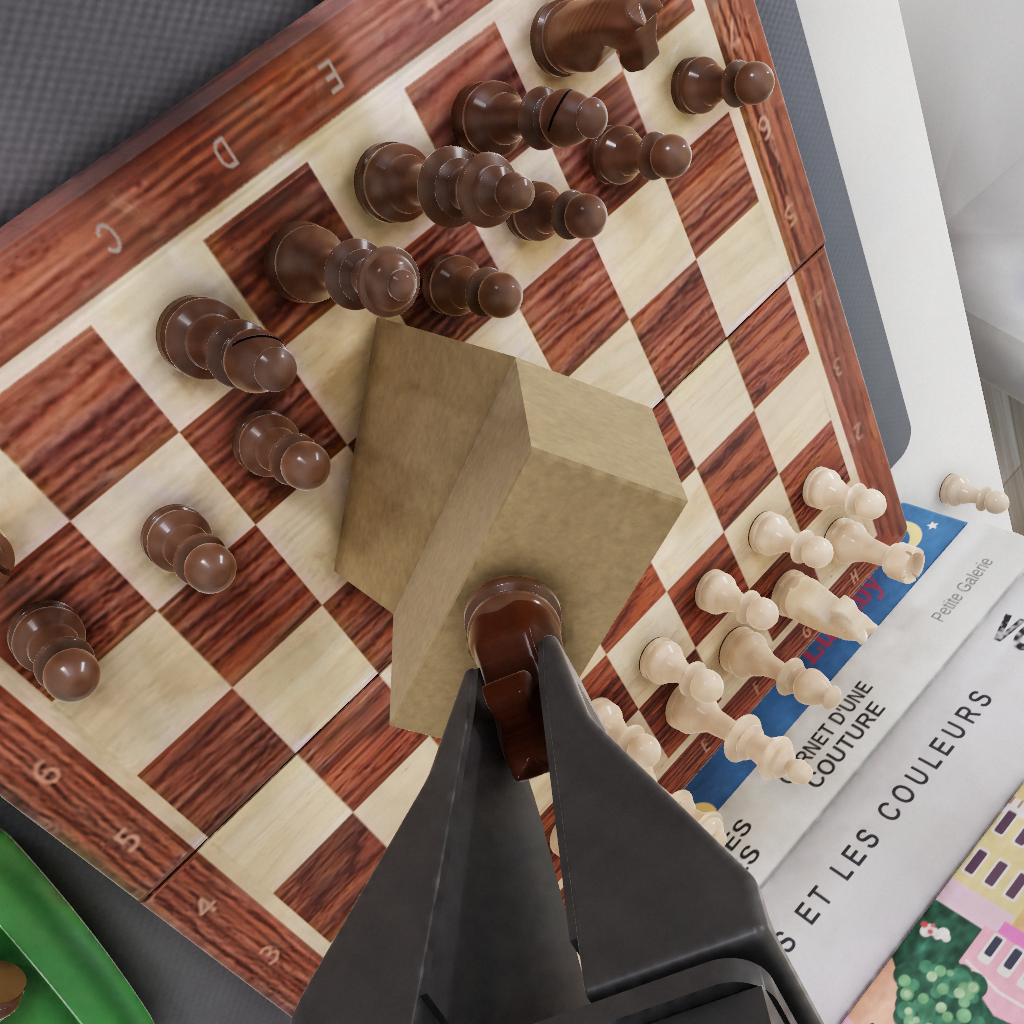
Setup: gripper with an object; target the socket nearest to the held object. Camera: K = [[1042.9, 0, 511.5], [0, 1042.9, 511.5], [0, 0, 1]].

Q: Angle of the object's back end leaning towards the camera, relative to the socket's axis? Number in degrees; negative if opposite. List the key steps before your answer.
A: If it were straight, the object would be seen about 39° from end-on
It's seen about 39° from end-on
Its back end leans 39 - 39 = 0°
Answer: 0

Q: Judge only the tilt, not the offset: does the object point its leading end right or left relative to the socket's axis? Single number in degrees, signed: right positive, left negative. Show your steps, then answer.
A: Leading end at x=512, y=613
30 mm back along its center line: x=525, y=726
If it were straight, that would be at x=525, y=727
The difference has a component of 0.3 px left
At about 6.02 px/mm, that's 0.3 / 6.02 = 0.0 mm
Its back end leans asin(0.0 / 30) = 0° that way
Answer: 0

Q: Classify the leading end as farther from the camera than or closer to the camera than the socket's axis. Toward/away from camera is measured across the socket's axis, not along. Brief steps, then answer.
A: Leading end at x=512, y=613, socket at x=516, y=639
Gap along the axis ≈ 2.5 mm
Pushed straight in, it lands at x=511, y=605
Its miss has a component of 34.6 px closer to the camera
Scale that way ≈ 3.98 px/mm
Offset = 34.6 / 3.98 = 8.7 mm
Answer: Closer
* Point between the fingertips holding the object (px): x=526, y=676
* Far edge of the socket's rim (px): x=520, y=676
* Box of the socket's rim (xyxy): [466, 599, 566, 677]
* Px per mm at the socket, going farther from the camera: 3.9
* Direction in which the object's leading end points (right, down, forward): [-0.07, -0.55, 0.83]
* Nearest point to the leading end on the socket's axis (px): x=517, y=647
